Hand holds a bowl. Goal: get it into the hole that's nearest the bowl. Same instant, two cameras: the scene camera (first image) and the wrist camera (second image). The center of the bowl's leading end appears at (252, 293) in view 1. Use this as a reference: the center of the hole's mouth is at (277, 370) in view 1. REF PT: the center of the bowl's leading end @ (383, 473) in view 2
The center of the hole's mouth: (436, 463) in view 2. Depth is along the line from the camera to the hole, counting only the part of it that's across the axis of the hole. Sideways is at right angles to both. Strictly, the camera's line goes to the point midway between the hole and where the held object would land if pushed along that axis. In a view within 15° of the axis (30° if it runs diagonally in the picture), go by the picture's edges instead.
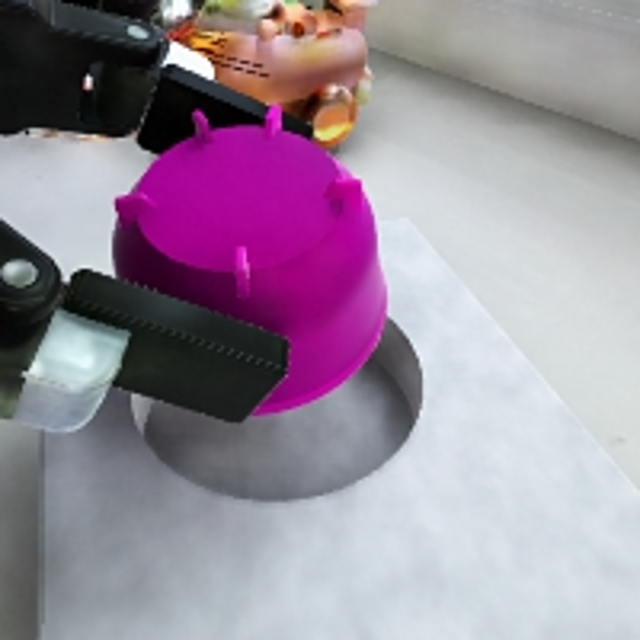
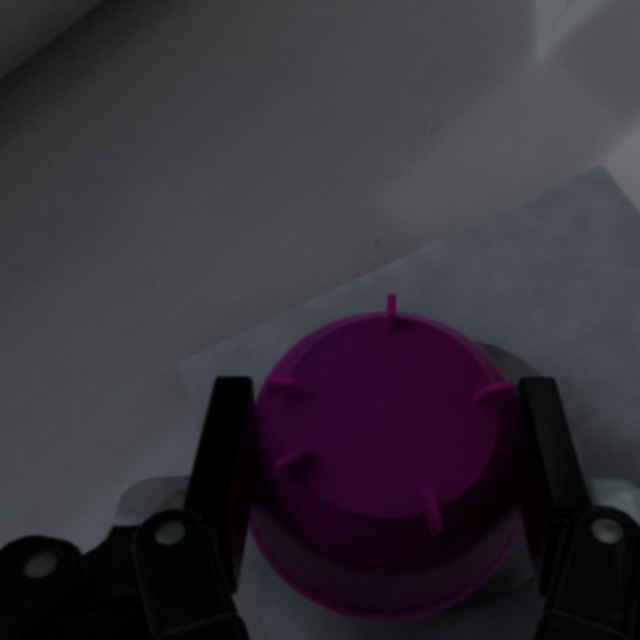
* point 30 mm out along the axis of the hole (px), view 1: (273, 262)
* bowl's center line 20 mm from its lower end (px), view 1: (244, 232)
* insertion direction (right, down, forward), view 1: [0.02, 0.83, 0.56]
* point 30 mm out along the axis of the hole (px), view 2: (416, 409)
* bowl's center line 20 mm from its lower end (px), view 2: (387, 436)
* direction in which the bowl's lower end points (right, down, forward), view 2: [-0.03, 0.54, 0.84]
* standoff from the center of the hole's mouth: 1.36 cm
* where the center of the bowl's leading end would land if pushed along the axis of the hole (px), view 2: (395, 494)
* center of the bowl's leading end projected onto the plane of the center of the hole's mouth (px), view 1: (254, 338)
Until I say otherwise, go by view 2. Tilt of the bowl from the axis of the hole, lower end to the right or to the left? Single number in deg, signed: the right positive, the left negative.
-12
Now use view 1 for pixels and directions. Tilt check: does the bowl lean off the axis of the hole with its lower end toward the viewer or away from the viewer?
away
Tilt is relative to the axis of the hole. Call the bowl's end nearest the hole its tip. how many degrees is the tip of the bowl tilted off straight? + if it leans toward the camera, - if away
-12°
